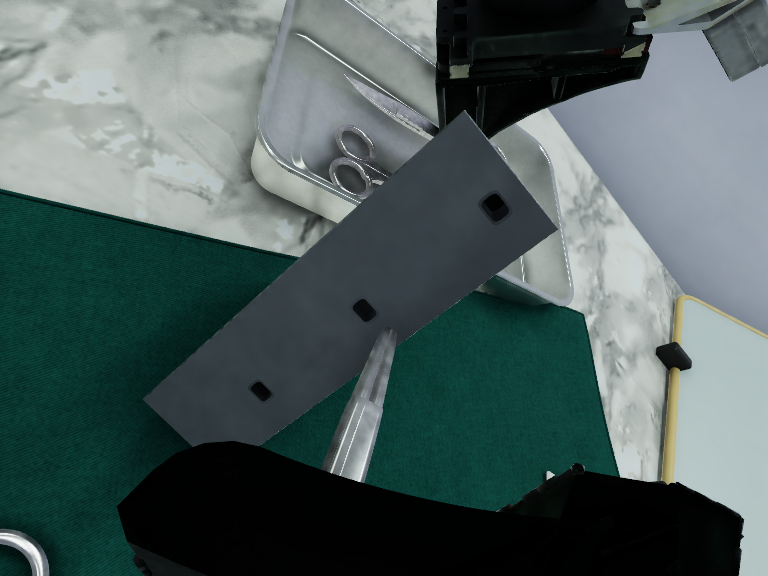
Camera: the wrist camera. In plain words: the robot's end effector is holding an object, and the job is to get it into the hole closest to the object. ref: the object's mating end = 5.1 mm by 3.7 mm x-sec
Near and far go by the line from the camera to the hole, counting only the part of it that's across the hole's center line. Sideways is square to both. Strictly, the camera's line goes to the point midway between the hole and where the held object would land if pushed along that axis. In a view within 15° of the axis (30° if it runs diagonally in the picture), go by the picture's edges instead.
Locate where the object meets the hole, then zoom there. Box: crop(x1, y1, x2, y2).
crop(310, 270, 500, 460)
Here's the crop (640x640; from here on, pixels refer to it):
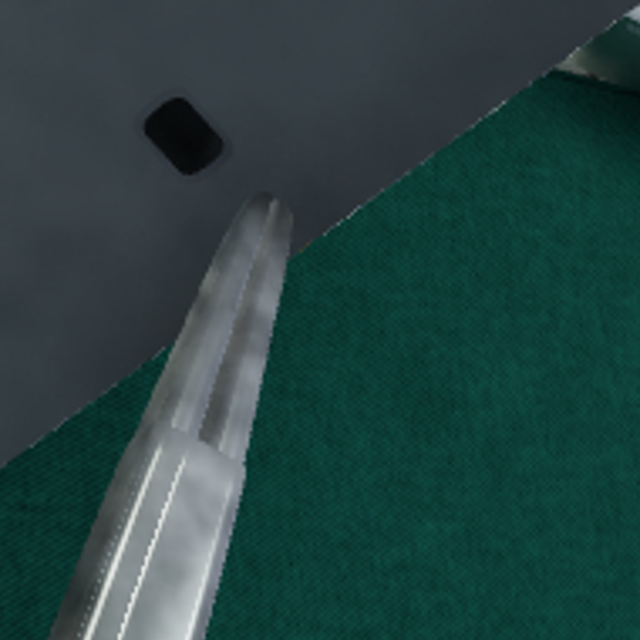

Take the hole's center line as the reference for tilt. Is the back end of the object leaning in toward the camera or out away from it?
away

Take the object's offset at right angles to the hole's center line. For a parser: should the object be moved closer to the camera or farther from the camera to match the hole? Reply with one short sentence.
It should be moved farther from the camera.

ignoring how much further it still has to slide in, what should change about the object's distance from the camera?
make it farther

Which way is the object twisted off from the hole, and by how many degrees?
Counterclockwise, 15.9°

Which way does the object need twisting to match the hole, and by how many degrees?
Clockwise, 15.9°
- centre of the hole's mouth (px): [183, 136]
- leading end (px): [270, 201]
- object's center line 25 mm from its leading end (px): [157, 539]
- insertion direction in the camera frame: [0.16, -0.34, 0.92]
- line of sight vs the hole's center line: 25.9 degrees
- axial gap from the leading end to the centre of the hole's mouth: 15.7 mm
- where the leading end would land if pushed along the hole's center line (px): [303, 110]
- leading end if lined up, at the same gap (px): [134, 229]
